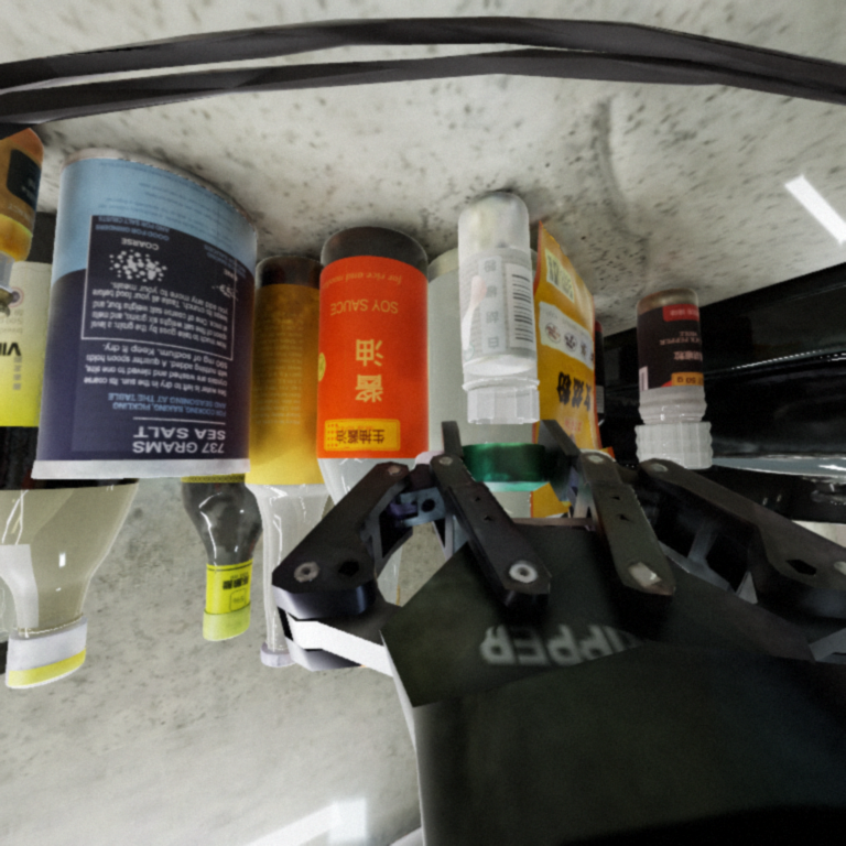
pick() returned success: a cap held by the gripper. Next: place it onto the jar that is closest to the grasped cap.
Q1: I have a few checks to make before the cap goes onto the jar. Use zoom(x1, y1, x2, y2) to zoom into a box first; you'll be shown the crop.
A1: zoom(430, 360, 580, 510)
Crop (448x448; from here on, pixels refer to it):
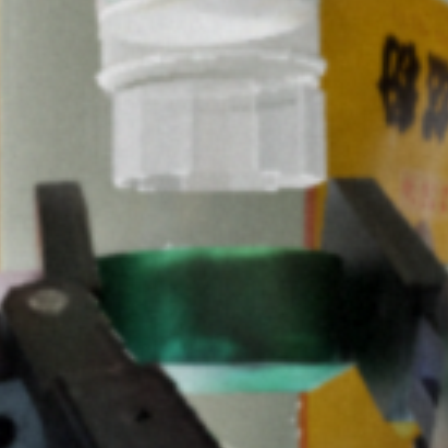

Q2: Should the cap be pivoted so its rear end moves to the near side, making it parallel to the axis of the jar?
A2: No

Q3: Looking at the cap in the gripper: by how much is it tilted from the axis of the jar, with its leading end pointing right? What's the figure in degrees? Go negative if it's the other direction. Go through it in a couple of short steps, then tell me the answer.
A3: Leading end at [205, 261]
10 mm back along its center line: [208, 326]
If it were straight, that would be at [207, 326]
The difference has a component of 1.4 px right
At about 6.63 px/mm, that's 1.4 / 6.63 = 0.2 mm
Its rear end leans asin(0.2 / 10) = 1° that way, so its leading end points left
=> -1

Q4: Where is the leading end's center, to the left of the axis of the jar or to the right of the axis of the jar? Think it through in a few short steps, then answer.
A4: Leading end at [205, 261], jar at [214, 183]
Gap along the axis ≈ 13.7 mm
Pushed straight on, it lands at [204, 173]
Its miss has a component of 10.7 px left
Scale that way ≈ 6.23 px/mm
Offset = 10.7 / 6.23 = 1.7 mm
=> Left

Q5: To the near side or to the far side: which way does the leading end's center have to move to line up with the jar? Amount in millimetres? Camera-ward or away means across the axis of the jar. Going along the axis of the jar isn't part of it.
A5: Can't tell exactly from this view: probably between 3.0 mm to the far side and 27.0 mm to the far side. A closer look or another angle would help.

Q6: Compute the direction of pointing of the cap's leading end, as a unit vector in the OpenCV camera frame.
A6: [0.00, -0.98, 0.17]

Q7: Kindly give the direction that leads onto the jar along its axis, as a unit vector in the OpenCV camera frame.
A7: [0.00, -1.00, 0.09]

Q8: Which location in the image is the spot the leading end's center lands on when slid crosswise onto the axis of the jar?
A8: [216, 263]

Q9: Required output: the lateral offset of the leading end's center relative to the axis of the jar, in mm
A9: 16.7 mm
